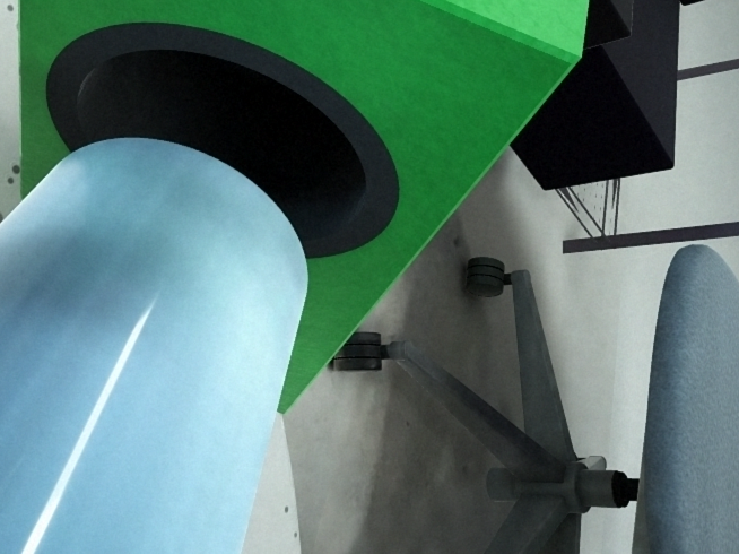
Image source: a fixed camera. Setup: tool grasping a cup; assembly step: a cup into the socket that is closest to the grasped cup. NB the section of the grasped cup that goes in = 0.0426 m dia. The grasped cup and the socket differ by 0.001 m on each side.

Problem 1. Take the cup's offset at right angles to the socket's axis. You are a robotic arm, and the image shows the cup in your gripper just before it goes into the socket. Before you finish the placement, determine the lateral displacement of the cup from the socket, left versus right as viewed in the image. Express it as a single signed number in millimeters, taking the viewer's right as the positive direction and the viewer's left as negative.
-1 mm

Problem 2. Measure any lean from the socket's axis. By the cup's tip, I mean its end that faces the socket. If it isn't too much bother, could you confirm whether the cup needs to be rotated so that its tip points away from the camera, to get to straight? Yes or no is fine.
No

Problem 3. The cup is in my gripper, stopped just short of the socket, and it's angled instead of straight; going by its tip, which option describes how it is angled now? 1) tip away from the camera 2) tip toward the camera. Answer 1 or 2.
1

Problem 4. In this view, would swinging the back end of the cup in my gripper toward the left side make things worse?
Yes

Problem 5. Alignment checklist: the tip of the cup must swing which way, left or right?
left

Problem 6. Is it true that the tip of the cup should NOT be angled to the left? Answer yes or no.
no
